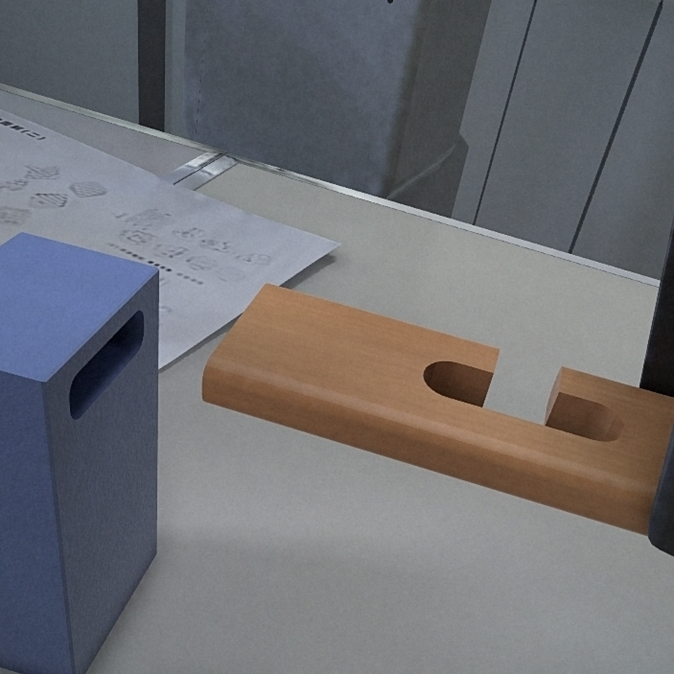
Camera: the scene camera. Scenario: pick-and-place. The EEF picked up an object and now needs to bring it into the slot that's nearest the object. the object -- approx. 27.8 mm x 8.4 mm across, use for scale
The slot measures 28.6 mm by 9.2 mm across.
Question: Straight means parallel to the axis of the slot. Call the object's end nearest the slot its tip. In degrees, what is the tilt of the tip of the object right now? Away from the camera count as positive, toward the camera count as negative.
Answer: +3°

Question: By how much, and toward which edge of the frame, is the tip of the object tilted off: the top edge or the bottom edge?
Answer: 2° toward the top edge

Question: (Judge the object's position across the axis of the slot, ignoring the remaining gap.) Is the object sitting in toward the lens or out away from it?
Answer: in

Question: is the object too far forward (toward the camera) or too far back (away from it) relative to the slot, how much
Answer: too far forward, 11.6 mm

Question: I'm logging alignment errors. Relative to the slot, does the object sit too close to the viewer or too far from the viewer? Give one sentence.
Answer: It sits too close to the viewer.

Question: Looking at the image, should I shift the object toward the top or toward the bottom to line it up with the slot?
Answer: Shift it toward the bottom of the image.

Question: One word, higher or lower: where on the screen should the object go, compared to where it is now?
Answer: lower

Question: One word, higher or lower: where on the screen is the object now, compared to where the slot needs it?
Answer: higher
